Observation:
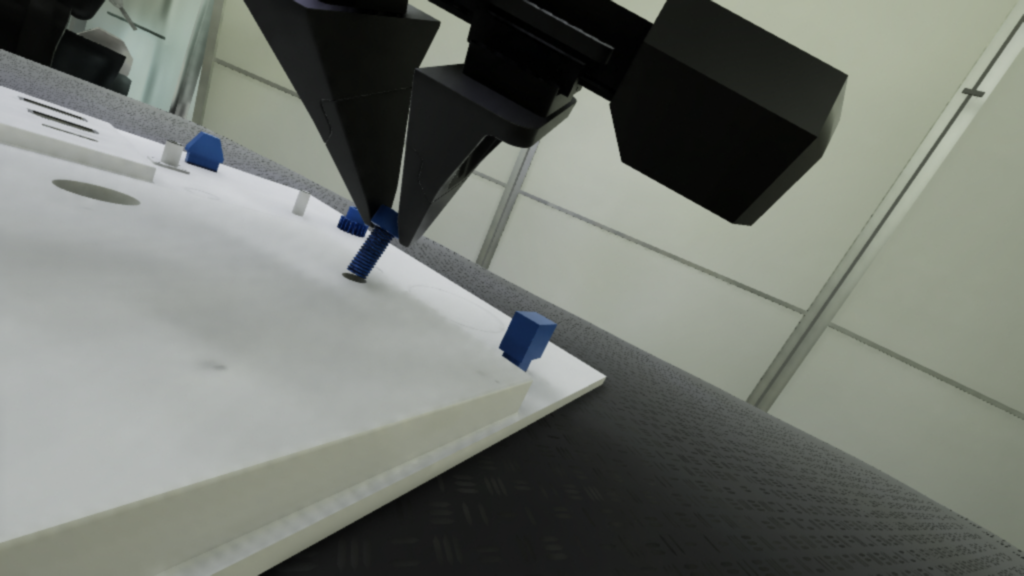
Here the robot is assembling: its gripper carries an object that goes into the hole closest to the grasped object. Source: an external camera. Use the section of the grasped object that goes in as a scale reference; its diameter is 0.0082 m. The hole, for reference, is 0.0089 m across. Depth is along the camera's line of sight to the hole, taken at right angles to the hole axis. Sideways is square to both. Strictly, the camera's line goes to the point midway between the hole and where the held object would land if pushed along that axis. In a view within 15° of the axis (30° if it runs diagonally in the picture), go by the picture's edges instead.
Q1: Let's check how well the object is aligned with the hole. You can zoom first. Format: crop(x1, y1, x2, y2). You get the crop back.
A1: crop(300, 190, 420, 310)
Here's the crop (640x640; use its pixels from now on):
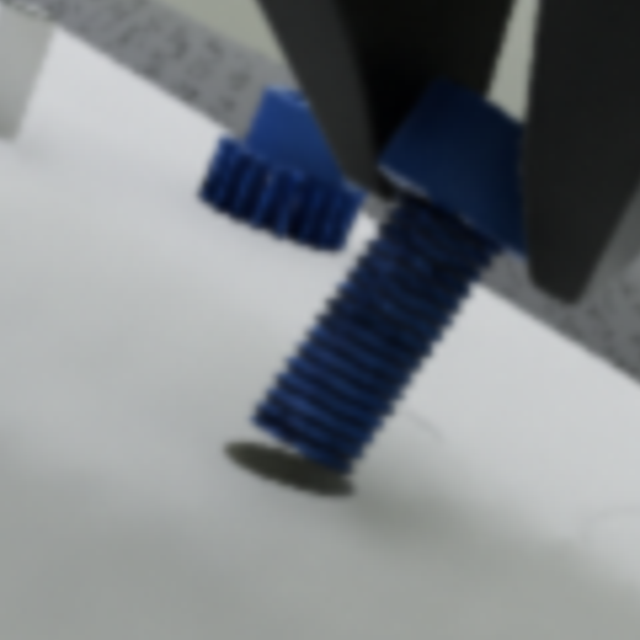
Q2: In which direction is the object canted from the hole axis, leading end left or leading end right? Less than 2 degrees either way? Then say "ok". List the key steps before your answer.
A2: Leading end at x=299, y=446
20 mm back along its center line: x=455, y=216
If it were straight, that would be at x=401, y=189
The difference has a component of 61.3 px right
At about 15.12 px/mm, that's 61.3 / 15.12 = 4.1 mm
Its top leans asin(4.1 / 20) = 12° that way, so its leading end points left
Final answer: Left
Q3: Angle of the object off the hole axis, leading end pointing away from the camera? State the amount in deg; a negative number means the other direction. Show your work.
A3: If it were straight, the object would be seen about 75° from end-on
It's seen about 85° from end-on
Its top leans 85 - 75 = 10° away from the camera, so its leading end points toward the camera
Final answer: -10
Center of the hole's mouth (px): x=291, y=468
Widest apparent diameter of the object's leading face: 123 px
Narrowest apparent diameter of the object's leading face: 10 px
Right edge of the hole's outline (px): x=355, y=489
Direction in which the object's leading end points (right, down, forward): [-0.52, 0.85, -0.11]
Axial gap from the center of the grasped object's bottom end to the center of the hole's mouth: 1.7 mm
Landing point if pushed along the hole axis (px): x=291, y=467
